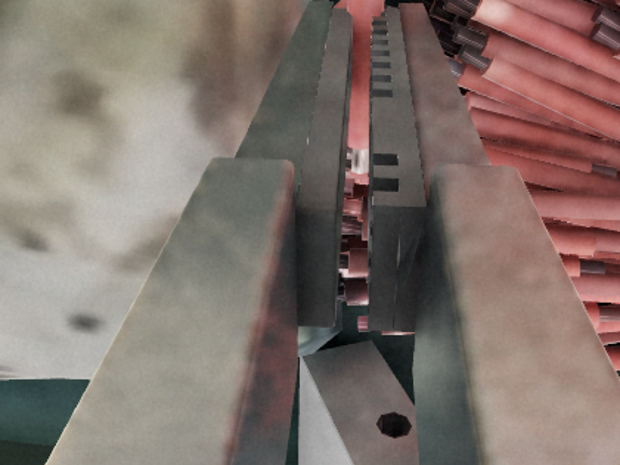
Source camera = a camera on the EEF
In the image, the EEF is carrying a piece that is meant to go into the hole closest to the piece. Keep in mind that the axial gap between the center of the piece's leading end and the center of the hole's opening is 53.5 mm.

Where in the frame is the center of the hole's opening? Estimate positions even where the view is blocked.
[394, 424]

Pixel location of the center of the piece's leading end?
[360, 171]

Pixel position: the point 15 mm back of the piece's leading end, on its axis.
[363, 84]

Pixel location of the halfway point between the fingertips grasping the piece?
[364, 45]

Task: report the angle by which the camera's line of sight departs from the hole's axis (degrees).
46

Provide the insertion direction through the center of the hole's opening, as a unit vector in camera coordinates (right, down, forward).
[-0.03, 0.92, 0.38]

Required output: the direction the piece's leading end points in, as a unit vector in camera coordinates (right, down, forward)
[-0.01, 0.87, 0.49]

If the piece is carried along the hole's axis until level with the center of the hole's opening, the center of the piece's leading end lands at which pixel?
[347, 428]

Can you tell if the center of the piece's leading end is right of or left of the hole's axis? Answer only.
Left

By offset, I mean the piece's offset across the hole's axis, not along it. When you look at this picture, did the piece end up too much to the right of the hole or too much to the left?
left

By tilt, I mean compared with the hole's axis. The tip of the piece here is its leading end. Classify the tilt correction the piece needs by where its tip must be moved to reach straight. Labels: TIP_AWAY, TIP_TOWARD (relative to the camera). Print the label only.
TIP_TOWARD

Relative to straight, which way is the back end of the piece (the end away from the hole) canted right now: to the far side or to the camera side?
Camera side

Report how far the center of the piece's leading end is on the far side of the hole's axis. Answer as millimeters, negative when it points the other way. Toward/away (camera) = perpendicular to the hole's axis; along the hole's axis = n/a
-2.2

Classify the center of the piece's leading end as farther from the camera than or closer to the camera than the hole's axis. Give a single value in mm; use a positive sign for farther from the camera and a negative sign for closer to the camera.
-2.2
